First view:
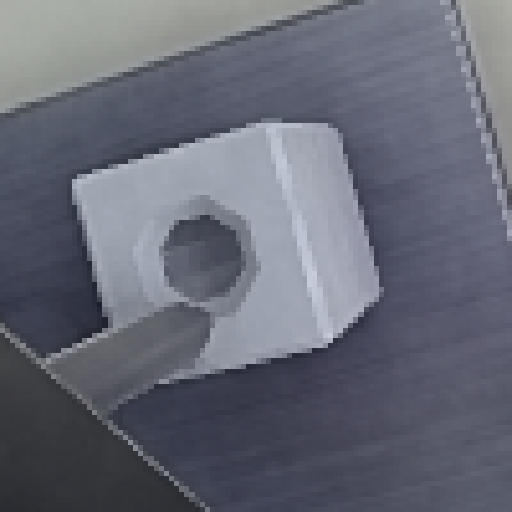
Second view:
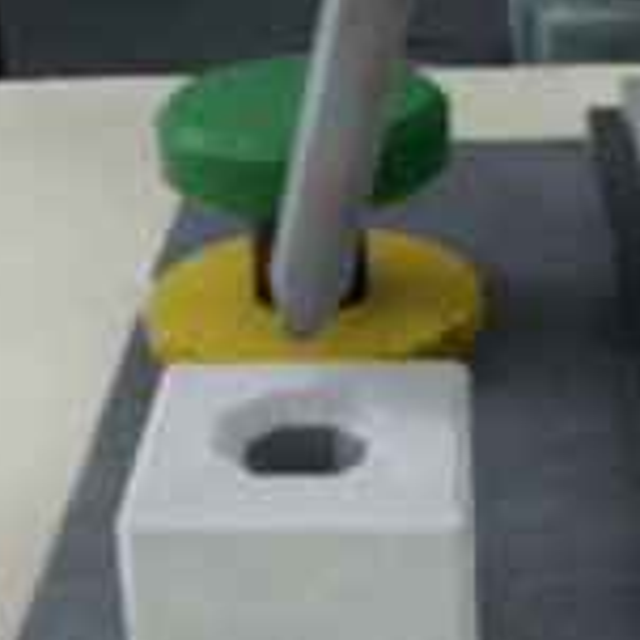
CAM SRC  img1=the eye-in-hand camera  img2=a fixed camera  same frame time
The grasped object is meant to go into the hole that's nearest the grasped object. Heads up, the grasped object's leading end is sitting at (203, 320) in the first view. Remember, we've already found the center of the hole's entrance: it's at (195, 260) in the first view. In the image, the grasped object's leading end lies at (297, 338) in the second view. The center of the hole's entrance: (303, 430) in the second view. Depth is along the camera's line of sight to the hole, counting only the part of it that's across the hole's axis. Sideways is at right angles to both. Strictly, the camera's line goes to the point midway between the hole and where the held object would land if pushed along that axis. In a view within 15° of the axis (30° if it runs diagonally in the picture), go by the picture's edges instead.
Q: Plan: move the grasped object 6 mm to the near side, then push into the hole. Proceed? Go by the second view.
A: Not yet. Tilt the grasped object's rear end 14 degrees left, pivoting on its leading end. Then make that move, and push it straight in.

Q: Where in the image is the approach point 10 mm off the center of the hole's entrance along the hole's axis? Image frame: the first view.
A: (164, 271)

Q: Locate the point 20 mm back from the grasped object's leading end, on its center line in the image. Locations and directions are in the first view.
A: (91, 378)

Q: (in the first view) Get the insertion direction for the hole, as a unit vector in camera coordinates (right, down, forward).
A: [0.37, -0.06, 0.93]

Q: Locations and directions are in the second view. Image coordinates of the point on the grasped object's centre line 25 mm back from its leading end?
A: (363, 18)

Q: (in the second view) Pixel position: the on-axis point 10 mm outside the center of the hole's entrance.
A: (296, 305)

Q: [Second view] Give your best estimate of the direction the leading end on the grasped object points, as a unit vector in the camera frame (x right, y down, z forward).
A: [-0.18, 0.94, 0.29]

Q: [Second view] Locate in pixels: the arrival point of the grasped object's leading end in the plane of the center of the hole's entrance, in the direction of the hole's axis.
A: (301, 392)

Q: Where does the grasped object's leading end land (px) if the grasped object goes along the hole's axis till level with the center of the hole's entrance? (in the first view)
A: (216, 314)

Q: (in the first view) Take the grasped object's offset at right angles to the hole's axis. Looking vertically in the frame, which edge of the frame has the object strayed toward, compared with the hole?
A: The bottom edge

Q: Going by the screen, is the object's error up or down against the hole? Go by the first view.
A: The error is down on the screen.
